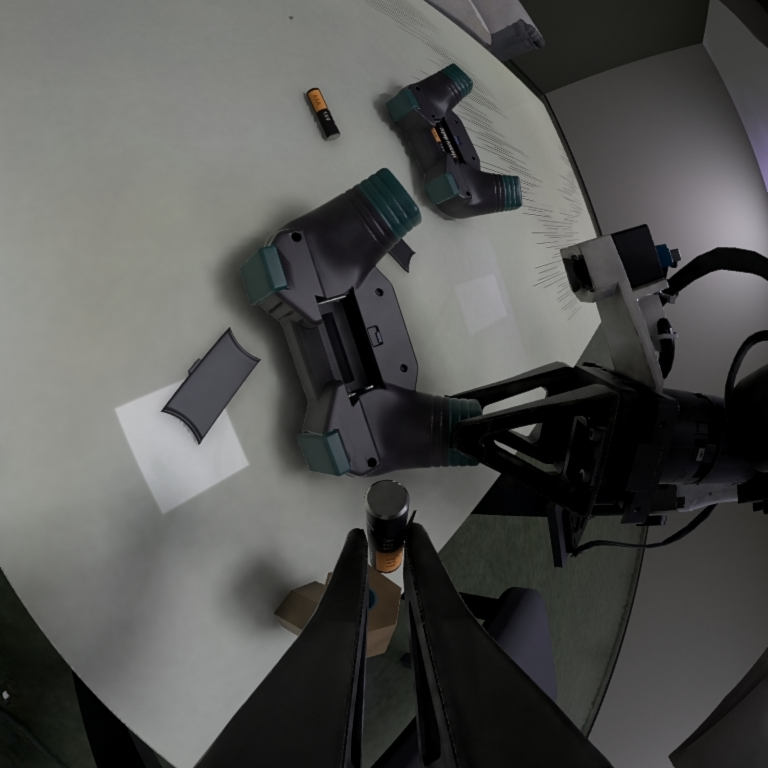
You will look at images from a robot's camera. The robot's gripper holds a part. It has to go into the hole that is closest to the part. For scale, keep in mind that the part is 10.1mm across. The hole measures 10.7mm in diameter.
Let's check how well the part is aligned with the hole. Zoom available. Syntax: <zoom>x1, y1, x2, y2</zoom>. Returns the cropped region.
<zoom>260, 470, 460, 670</zoom>
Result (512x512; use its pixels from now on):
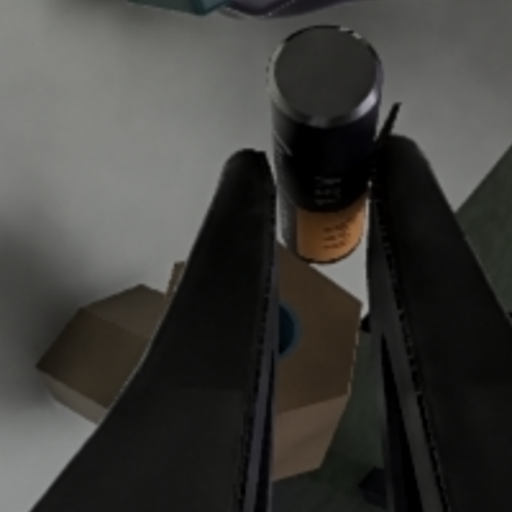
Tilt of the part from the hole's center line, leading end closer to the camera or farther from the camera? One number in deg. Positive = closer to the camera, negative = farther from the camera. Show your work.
Leading end at [321, 230]
30 mm back along its center line: [323, 137]
If it were straight, that would be at [363, 69]
The difference has a component of 64.9 px closer to the camera
At about 7.19 px/mm, that's 64.9 / 7.19 = 9.0 mm
Its rear end leans asin(9.0 / 30) = 17° that way, so its leading end points farther from the camera
Answer: -17
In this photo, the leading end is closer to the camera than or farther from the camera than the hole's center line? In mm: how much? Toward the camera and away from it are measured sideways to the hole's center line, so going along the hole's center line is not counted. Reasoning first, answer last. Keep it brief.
Leading end at [321, 230], hole at [258, 328]
Gap along the axis ≈ 31.0 mm
Pushed straight in, it lands at [291, 343]
Its miss has a component of 8.2 px closer to the camera
Scale that way ≈ 5.68 px/mm
Offset = 8.2 / 5.68 = 1.4 mm
Answer: Closer, 1.4 mm
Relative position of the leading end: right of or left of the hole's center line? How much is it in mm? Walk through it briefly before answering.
Leading end at [321, 230], hole at [258, 328]
Gap along the axis ≈ 31.0 mm
Pushed straight in, it lands at [291, 343]
Its miss has a component of 35.5 px right
Scale that way ≈ 6.82 px/mm
Offset = 35.5 / 6.82 = 5.2 mm
Answer: Right, 5.2 mm
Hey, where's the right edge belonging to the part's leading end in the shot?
[360, 237]
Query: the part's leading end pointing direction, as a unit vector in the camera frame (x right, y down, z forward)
[0.00, 0.69, 0.72]
